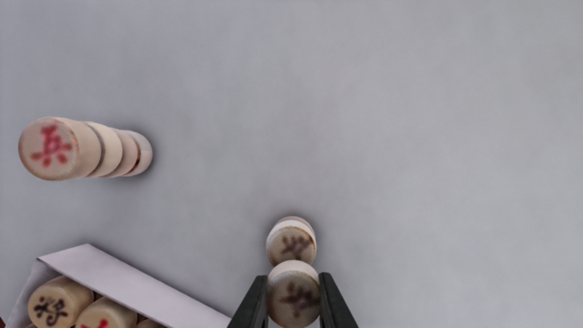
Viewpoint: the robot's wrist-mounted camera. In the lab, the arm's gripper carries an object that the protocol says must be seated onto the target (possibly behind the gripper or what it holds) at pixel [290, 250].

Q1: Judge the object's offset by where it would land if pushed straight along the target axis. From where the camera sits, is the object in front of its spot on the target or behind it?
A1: behind
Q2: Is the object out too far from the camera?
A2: Yes
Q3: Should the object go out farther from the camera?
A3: No
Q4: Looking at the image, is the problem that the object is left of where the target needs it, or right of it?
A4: It's right of it.
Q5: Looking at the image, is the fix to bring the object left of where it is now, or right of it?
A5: The fix is to bring it left.
